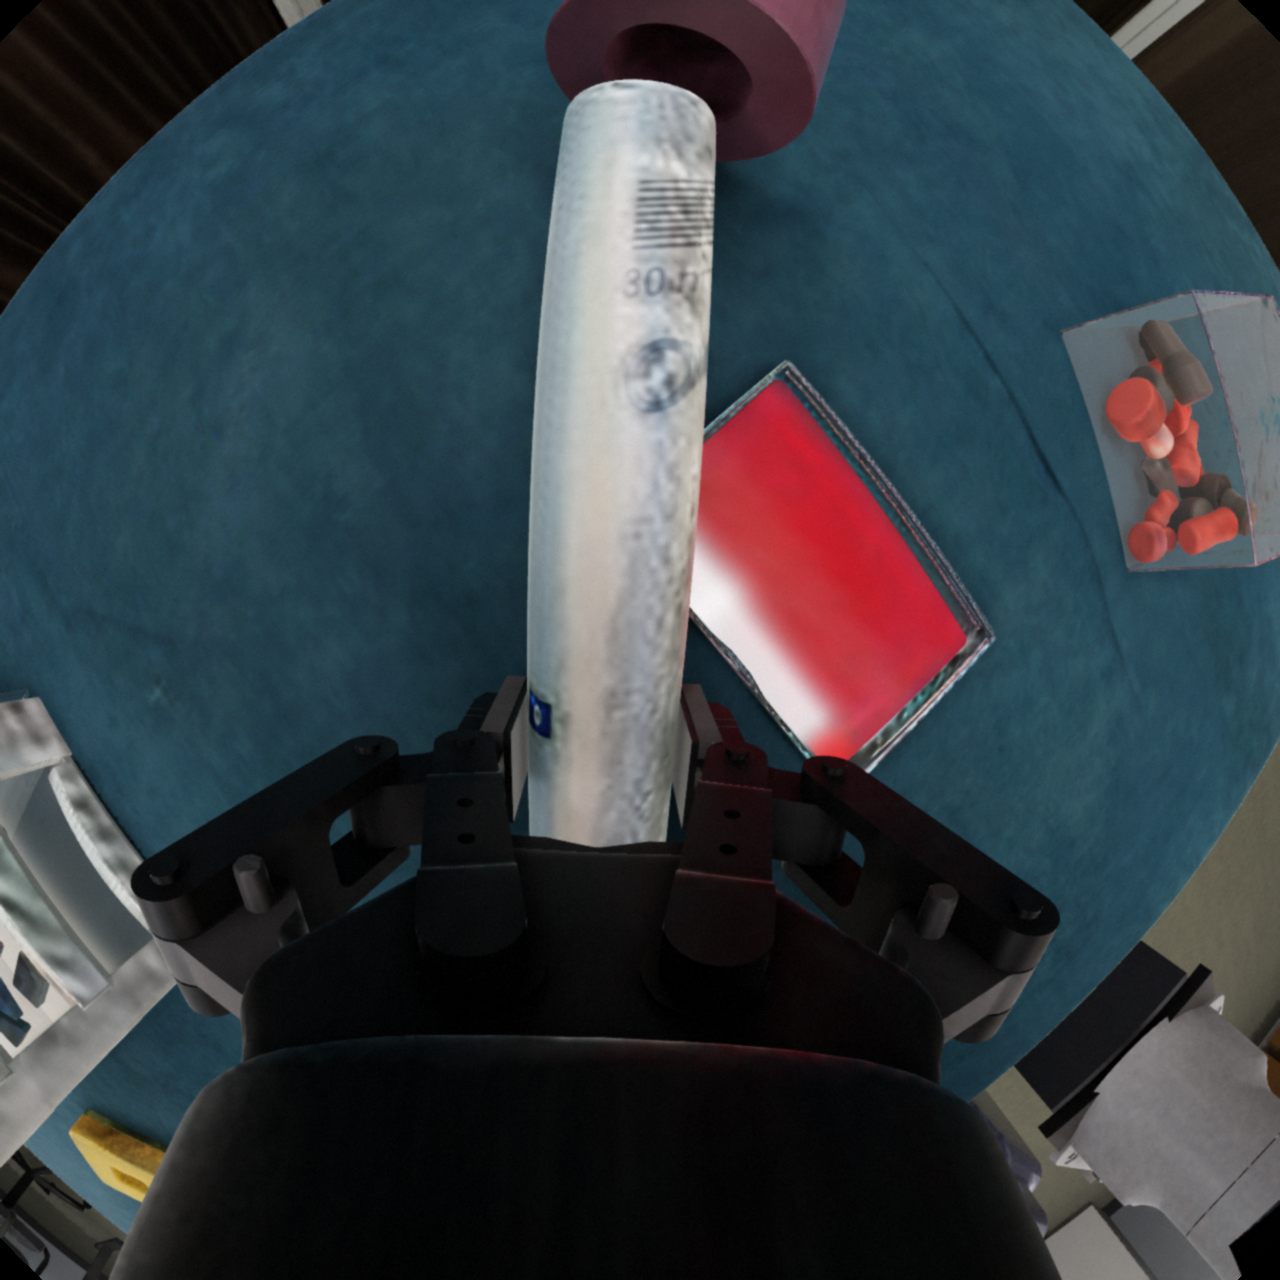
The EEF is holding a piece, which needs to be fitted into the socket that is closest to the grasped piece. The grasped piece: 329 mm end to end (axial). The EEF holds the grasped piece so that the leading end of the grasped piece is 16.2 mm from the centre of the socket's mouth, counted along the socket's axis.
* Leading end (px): (640, 114)
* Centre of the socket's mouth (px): (676, 78)
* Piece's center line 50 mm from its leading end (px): (626, 297)
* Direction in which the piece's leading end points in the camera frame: [0.06, -0.95, -0.29]
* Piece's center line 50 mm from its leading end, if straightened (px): (567, 272)
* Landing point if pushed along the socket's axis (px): (660, 76)
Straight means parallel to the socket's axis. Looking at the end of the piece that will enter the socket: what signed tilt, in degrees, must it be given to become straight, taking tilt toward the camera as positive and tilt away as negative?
-8°
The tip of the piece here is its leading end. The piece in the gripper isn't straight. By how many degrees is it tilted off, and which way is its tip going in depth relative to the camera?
8°, tip toward the camera
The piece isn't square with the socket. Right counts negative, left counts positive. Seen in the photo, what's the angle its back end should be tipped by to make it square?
16°
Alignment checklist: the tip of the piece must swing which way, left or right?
right
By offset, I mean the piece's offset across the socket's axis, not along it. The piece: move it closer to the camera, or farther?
Closer
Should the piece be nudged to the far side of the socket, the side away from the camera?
No
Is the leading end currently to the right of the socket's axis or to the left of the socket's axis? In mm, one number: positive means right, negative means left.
-3.7
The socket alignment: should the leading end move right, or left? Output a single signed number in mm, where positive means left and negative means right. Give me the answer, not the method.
-3.7
